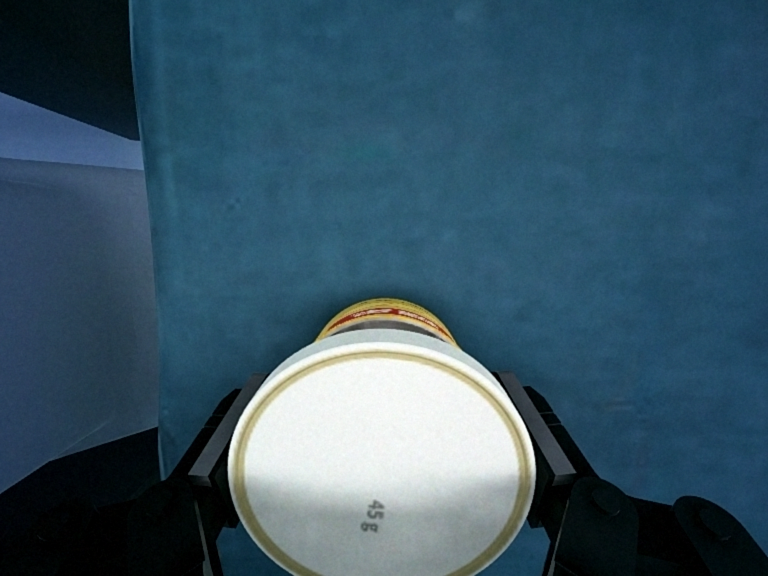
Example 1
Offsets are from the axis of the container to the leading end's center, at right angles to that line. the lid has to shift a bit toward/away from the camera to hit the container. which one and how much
away, 3.4 mm
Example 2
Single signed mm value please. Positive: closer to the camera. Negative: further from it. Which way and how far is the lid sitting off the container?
3.4
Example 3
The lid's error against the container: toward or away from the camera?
Toward
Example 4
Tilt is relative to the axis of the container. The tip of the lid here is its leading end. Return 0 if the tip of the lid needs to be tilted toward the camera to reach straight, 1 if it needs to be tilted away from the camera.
1
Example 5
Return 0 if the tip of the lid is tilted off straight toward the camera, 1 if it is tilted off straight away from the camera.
0
